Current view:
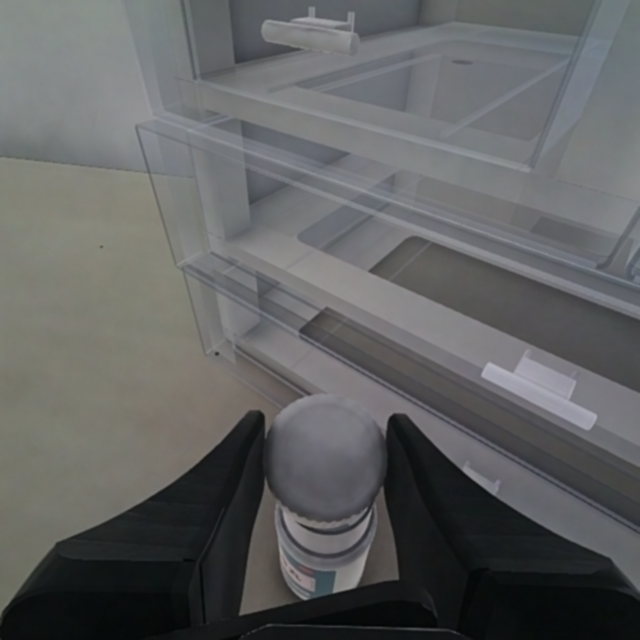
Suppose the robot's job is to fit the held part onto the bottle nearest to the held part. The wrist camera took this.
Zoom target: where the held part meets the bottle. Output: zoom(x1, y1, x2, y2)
zoom(200, 350, 440, 590)
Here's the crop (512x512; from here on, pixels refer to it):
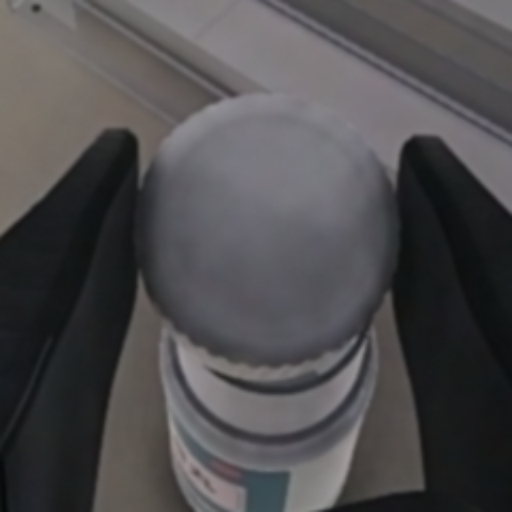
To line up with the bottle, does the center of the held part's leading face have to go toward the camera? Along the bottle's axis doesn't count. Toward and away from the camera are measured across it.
Yes
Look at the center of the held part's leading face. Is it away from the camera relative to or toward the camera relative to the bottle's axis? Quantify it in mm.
Away, 2.6 mm
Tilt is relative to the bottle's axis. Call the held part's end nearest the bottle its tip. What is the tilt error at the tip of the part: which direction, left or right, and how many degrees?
Left, 2°
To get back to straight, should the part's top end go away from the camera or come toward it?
Away
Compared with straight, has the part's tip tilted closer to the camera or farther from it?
Farther from the camera.
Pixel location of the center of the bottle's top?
[274, 288]
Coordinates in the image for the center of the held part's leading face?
[261, 248]
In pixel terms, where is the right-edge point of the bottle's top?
[375, 297]
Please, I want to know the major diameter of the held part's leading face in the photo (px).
249 px
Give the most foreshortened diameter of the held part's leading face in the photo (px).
238 px
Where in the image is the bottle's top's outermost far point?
[280, 197]
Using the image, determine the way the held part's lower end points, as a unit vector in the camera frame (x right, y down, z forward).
[-0.04, 0.53, 0.85]
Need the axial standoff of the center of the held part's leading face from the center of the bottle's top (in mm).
7.1 mm
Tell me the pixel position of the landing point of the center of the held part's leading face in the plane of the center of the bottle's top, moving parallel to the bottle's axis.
[260, 270]
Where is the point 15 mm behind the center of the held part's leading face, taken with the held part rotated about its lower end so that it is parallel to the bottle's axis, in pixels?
[265, 194]
